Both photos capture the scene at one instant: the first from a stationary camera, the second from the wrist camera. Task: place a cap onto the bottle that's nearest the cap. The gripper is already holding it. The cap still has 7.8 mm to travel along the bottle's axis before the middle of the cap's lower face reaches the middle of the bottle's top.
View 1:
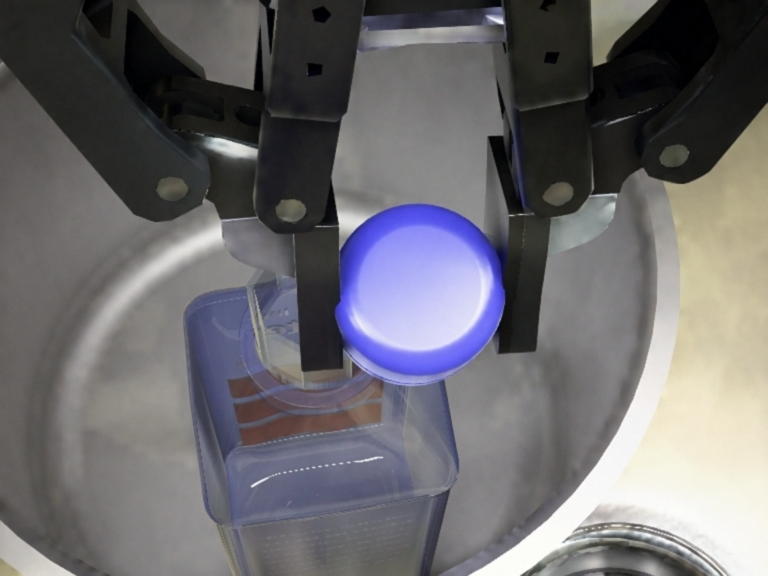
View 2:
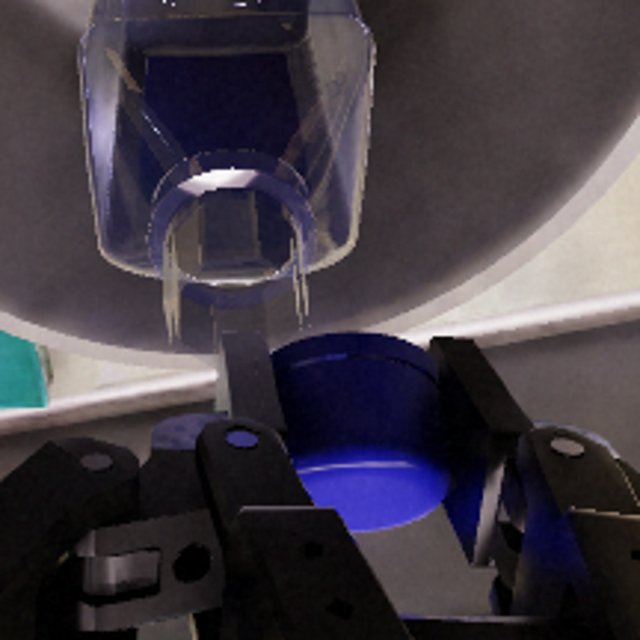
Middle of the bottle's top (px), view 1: [311, 293]
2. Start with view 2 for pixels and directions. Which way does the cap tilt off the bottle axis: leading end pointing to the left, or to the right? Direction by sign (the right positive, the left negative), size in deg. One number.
4
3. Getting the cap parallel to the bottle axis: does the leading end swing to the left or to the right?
Left
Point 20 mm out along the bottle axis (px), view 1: [308, 247]
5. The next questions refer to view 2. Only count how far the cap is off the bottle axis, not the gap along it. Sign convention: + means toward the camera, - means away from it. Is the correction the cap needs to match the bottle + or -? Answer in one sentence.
The correction is +.
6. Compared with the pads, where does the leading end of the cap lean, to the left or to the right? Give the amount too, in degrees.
Right, 1°
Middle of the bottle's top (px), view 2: [236, 314]
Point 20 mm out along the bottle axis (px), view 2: [241, 396]
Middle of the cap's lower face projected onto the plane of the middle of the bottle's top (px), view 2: [338, 350]
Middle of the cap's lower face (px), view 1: [411, 303]
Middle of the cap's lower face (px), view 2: [344, 380]
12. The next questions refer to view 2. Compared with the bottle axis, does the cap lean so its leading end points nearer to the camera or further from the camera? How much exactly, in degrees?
Nearer, 17°
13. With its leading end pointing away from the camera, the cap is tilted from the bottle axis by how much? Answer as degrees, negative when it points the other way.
-17
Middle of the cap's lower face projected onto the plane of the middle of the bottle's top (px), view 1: [409, 319]
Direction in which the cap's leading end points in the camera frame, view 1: [-0.05, 0.14, 0.99]
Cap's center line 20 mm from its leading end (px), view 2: [352, 489]
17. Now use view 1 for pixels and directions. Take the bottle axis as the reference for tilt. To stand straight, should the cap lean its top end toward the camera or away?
away
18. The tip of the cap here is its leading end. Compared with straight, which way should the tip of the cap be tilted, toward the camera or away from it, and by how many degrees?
Toward the camera, 17°
